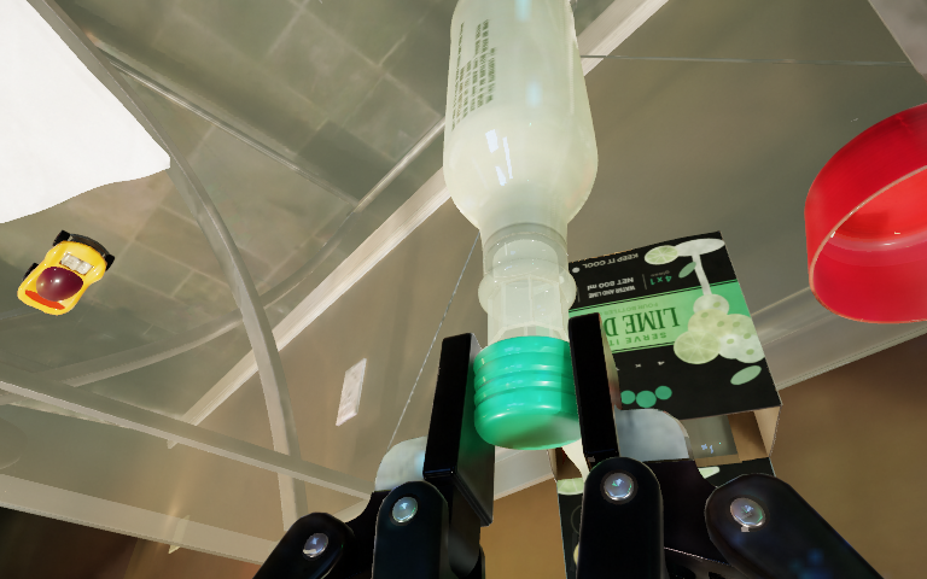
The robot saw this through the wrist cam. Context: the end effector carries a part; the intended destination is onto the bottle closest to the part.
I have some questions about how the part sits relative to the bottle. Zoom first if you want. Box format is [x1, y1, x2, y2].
[430, 250, 660, 480]
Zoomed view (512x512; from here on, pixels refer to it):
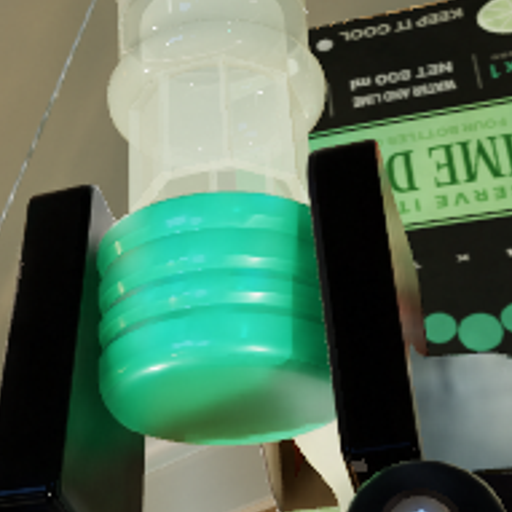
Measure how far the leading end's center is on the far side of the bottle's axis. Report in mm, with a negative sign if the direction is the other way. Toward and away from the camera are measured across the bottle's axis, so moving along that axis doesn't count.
-4.4
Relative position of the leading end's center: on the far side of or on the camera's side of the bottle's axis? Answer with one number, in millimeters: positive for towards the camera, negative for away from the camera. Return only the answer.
4.4
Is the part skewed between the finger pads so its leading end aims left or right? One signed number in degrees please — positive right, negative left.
0
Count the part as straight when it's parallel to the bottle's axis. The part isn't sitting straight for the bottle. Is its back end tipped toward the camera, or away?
Away
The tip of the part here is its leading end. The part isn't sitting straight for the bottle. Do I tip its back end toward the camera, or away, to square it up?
Toward
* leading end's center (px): [219, 245]
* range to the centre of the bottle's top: 15.1 cm
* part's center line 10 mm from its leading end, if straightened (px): [224, 330]
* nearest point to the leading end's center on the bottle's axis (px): [225, 268]
